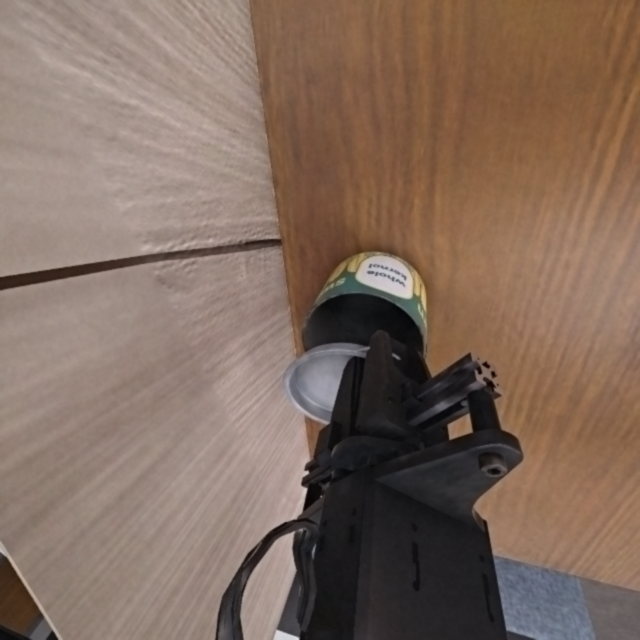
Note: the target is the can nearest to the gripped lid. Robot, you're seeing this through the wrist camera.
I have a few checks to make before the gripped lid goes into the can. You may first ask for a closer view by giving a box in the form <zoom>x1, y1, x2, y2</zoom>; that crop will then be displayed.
<zoom>270, 240, 510, 480</zoom>
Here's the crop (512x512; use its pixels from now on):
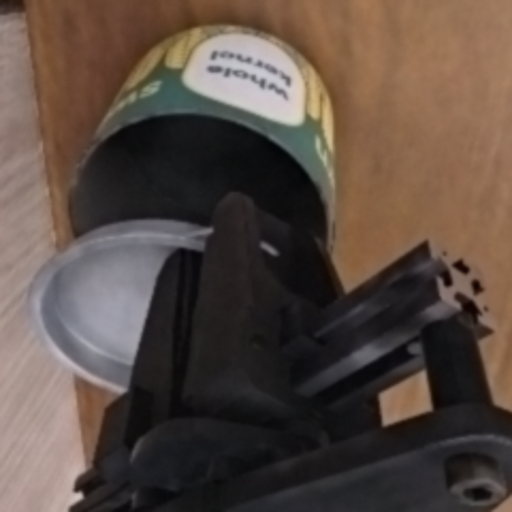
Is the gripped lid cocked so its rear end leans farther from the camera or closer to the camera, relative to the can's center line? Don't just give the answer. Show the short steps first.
If it were straight, the gripped lid would be seen about 44° from end-on
It's seen about 53° from end-on
Its rear end leans 53 - 44 = 9° farther from the camera, so its leading end points closer to the camera
=> Farther
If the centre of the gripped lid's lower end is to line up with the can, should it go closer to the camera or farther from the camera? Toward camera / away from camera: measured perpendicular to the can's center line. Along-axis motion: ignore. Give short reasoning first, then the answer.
Leading end at (166, 302), can at (194, 227)
Gap along the axis ≈ 9.1 mm
Pushed straight in, it lands at (173, 278)
Its miss has a component of 55.5 px farther from the camera
Scale that way ≈ 3.07 px/mm
Offset = 55.5 / 3.07 = 18.1 mm
=> Closer
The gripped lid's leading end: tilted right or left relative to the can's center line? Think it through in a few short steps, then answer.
Leading end at (166, 302)
10 mm back along its center line: (162, 336)
If it were straight, that would be at (157, 330)
The difference has a component of 5.5 px right
At about 4.26 px/mm, that's 5.5 / 4.26 = 1.3 mm
Its rear end leans asin(1.3 / 10) = 7° that way, so its leading end points left
=> Left
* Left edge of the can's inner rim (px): (73, 191)
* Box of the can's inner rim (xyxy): [75, 112, 328, 321]
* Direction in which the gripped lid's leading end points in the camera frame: [0.16, -0.66, 0.74]
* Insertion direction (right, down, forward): [0.27, -0.52, 0.81]
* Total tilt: 11°
